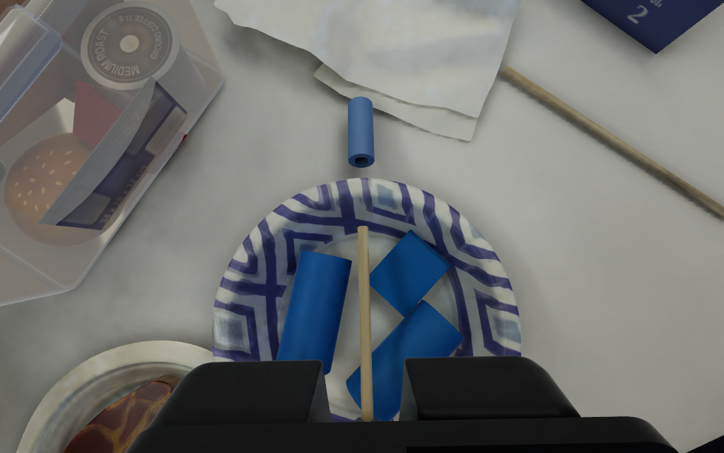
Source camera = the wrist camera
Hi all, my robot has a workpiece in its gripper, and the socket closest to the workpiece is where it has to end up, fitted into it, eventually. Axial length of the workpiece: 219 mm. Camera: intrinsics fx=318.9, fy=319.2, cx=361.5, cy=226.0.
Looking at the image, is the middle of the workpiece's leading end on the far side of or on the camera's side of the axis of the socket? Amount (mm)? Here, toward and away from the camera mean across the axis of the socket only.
Camera's side, 3.3 mm
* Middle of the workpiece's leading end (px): (362, 227)
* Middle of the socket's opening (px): (361, 160)
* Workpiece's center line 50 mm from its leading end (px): (365, 331)
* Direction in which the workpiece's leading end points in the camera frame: [-0.02, -0.95, 0.32]
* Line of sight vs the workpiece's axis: 71°

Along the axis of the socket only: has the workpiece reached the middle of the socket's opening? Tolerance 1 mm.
No
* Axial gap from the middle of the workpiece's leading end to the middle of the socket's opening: 40.9 mm
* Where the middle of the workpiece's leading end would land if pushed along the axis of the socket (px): (361, 157)
